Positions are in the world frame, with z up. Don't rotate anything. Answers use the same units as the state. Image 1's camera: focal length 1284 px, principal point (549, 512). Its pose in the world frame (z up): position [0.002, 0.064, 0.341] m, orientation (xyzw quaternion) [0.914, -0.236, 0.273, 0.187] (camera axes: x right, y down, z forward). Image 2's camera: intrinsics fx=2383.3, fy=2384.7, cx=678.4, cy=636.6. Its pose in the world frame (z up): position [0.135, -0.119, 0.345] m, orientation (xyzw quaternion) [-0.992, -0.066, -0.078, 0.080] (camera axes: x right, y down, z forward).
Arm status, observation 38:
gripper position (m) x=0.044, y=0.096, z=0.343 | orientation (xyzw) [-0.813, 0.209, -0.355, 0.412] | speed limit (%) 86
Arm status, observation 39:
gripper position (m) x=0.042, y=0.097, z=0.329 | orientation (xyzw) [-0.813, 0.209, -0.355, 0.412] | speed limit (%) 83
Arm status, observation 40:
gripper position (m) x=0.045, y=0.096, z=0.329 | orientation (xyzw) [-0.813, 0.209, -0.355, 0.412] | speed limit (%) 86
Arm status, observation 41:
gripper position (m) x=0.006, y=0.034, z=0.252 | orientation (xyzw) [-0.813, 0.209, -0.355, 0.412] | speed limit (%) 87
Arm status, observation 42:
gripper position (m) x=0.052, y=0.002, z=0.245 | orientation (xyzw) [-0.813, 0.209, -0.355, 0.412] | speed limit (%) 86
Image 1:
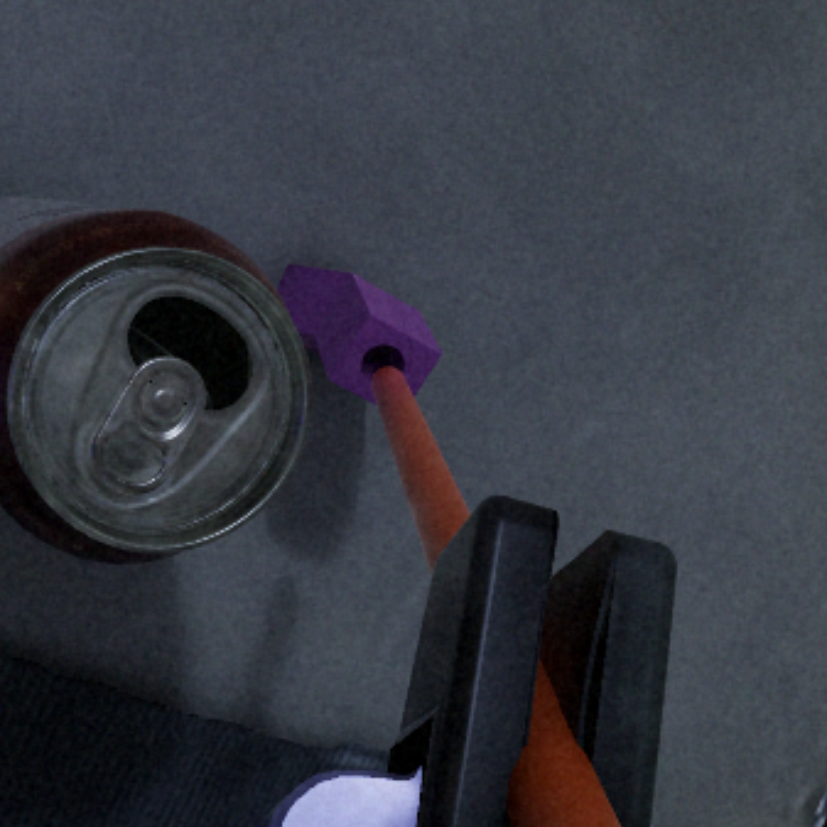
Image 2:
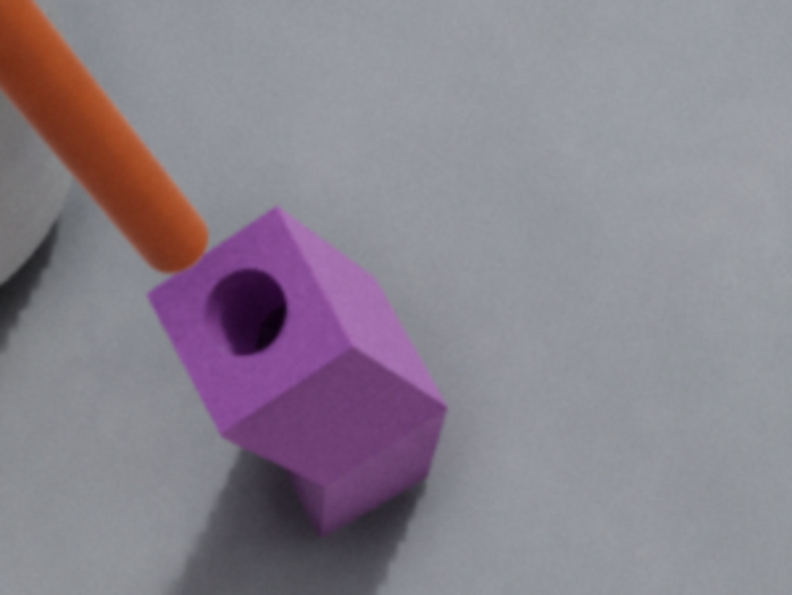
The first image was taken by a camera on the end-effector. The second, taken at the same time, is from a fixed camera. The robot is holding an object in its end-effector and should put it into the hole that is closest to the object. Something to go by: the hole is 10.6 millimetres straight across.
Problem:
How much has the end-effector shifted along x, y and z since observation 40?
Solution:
x=0.007, y=-0.094, z=-0.084
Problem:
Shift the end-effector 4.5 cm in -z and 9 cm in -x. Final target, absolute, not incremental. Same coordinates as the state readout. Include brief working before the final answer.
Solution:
Now at x=0.052, y=0.002, z=0.245
Move by x=-0.090, y=0.000, z=-0.045
x: 0.052 - 0.090 = -0.038
y: 0.002 + 0.000 = 0.002
z: 0.245 - 0.045 = 0.200
Answer: x=-0.038, y=0.002, z=0.200
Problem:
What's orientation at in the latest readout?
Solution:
[-0.813, 0.209, -0.355, 0.412]
